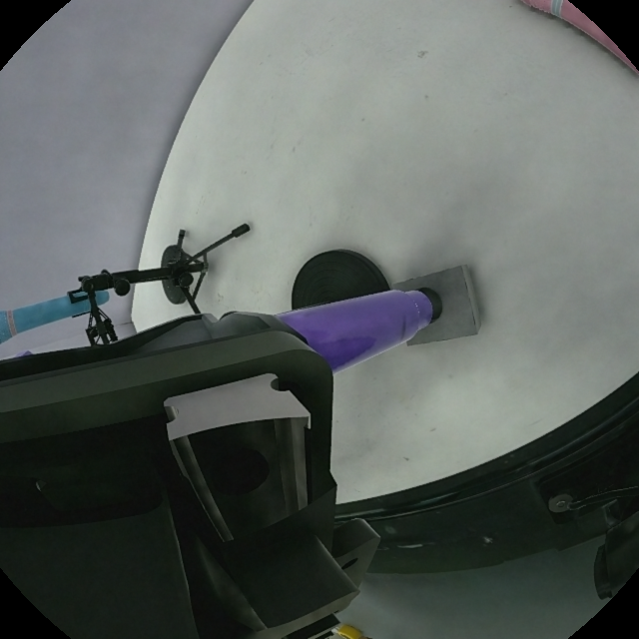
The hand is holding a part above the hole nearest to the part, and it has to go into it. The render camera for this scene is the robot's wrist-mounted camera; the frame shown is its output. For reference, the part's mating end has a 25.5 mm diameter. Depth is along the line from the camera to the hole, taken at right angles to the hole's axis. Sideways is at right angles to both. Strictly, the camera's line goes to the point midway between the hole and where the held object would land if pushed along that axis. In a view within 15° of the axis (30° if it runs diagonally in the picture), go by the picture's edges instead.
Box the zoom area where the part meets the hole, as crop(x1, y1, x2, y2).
crop(320, 240, 470, 390)
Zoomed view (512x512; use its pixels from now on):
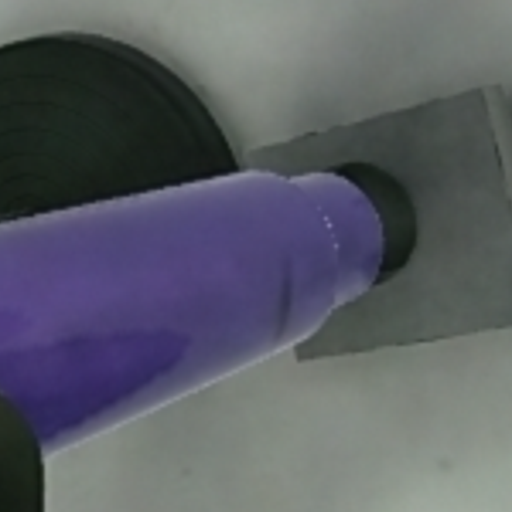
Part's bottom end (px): [329, 237]
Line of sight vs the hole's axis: 19°
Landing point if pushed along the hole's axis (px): [357, 222]
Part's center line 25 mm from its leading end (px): [251, 264]
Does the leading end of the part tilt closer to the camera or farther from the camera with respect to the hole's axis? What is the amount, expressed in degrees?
14° closer
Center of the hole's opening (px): [356, 225]
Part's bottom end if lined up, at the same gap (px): [328, 240]
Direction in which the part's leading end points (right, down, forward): [0.79, -0.21, 0.57]
